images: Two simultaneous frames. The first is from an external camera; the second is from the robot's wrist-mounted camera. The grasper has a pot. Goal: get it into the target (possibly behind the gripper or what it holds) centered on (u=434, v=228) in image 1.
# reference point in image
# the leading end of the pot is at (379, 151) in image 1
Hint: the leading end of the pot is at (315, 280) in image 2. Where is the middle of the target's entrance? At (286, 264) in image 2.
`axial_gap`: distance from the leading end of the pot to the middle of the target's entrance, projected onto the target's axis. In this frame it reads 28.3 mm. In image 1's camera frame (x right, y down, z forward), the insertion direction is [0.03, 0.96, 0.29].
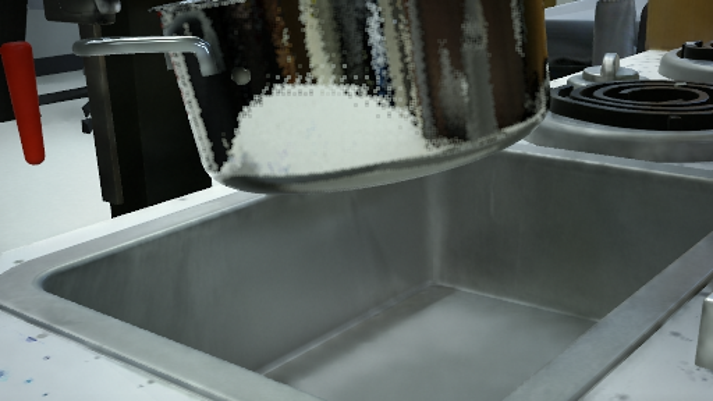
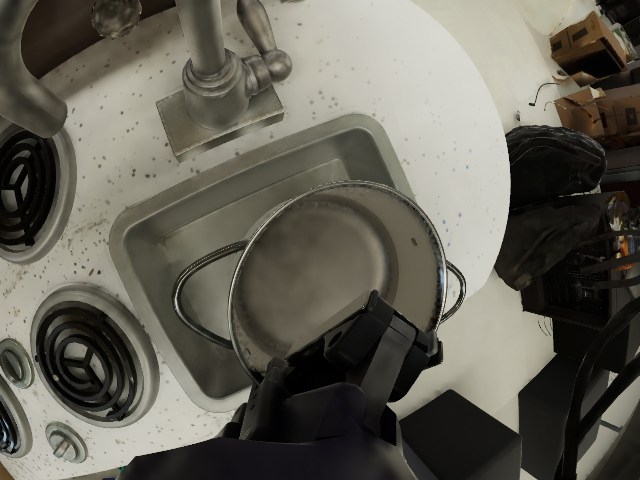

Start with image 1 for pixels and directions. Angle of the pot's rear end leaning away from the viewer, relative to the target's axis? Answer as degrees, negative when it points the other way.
1

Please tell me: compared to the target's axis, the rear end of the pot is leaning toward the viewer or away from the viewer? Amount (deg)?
1° away

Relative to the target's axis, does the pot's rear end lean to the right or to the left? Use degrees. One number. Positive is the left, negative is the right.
9

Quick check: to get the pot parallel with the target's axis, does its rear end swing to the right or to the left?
right
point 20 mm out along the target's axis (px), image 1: (433, 173)
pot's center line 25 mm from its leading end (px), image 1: (365, 80)
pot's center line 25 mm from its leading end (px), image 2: (329, 289)
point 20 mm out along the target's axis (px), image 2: (290, 266)
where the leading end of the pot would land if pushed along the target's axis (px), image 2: (307, 274)
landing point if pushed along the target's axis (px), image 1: (381, 229)
